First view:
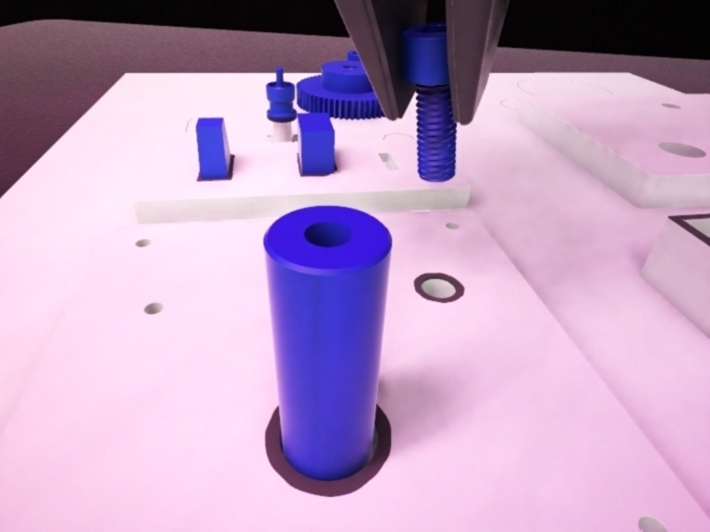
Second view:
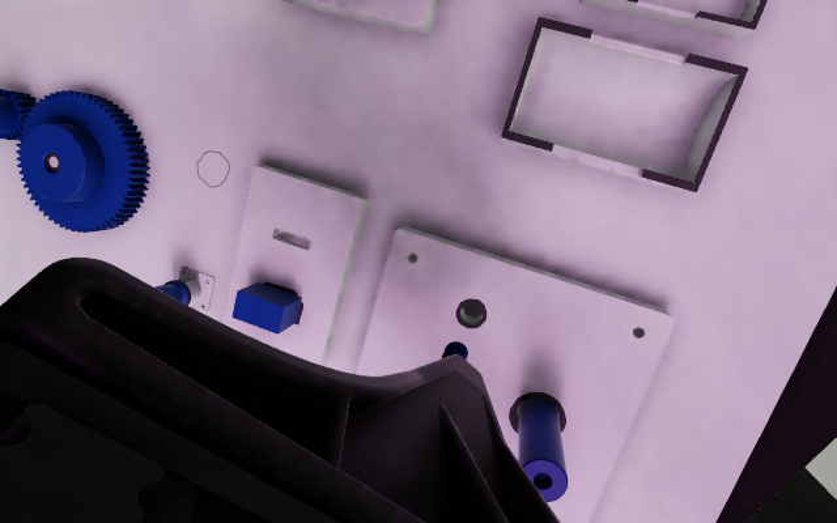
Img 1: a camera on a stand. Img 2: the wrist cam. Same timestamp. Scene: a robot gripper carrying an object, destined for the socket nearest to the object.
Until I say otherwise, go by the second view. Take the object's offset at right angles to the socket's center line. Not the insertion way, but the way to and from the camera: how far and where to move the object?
4.9 mm closer to the camera
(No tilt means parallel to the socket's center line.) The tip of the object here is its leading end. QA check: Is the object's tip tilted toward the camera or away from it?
The tip is tilted 8° toward the camera.
